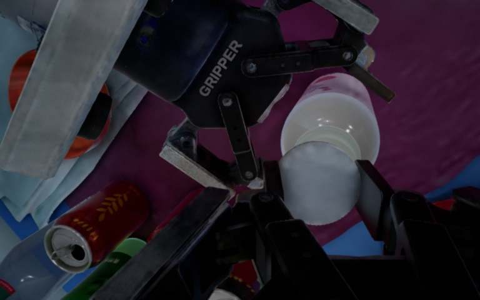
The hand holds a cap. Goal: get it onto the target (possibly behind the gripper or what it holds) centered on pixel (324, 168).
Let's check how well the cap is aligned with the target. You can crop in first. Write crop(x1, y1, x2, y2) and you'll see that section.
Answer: crop(220, 90, 380, 250)
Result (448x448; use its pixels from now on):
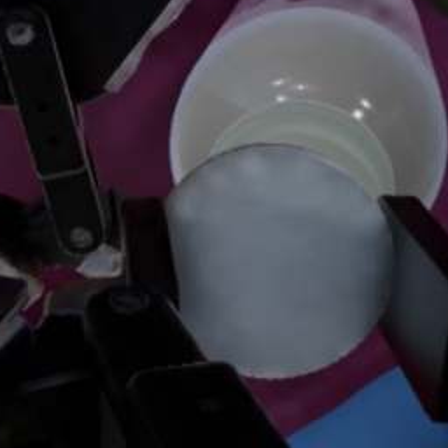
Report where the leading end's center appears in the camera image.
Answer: (264, 250)
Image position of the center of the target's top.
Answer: (291, 218)
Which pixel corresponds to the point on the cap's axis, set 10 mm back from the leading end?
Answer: (273, 268)
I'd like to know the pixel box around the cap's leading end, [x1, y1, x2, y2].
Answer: [152, 140, 379, 355]
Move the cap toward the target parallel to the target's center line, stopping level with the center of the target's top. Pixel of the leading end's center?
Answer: (273, 204)
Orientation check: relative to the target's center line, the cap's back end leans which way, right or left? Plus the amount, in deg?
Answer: 11° right
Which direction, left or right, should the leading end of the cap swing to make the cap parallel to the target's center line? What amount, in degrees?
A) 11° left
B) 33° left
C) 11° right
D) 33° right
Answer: C
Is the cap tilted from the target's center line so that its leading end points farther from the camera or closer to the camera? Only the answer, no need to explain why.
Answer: farther
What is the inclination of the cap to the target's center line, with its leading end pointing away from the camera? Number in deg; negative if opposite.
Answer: +7
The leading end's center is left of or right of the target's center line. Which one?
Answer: left
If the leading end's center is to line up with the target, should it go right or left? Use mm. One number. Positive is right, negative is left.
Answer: +3.9
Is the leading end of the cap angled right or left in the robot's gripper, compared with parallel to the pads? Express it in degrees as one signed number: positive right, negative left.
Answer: +2
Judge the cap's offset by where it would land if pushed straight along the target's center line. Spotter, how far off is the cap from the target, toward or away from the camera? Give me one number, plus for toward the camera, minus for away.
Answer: +2.3 mm
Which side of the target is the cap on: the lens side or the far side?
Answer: the lens side
